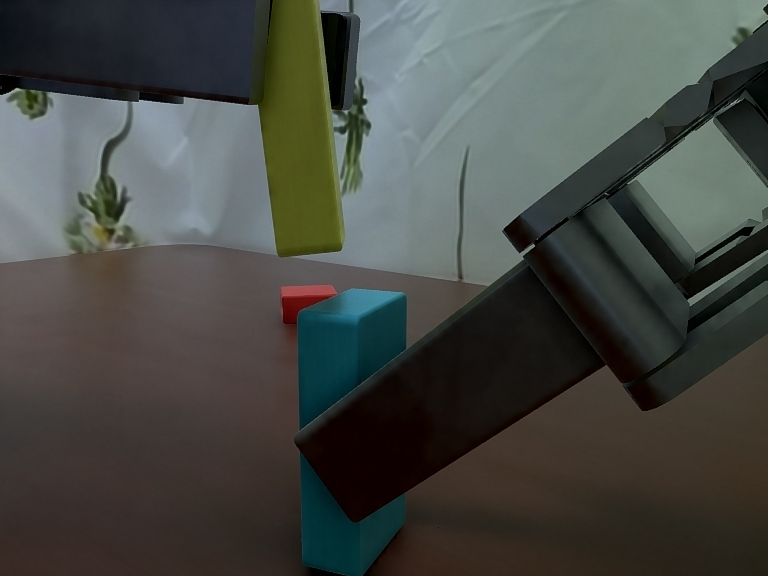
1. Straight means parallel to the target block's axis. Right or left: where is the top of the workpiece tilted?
left
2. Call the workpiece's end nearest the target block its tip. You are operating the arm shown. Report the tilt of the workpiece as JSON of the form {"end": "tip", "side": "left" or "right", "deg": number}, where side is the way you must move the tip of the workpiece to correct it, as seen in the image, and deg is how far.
{"end": "tip", "side": "left", "deg": 5.4}
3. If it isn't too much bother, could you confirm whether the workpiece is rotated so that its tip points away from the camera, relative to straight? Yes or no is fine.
No
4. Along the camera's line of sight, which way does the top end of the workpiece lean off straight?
Away from the camera
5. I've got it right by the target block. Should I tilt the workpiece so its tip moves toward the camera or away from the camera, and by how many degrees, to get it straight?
Tip away from the camera, 2.1°
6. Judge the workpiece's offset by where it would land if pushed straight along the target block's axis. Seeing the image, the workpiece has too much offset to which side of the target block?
The left
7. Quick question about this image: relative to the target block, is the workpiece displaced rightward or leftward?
It's displaced leftward.
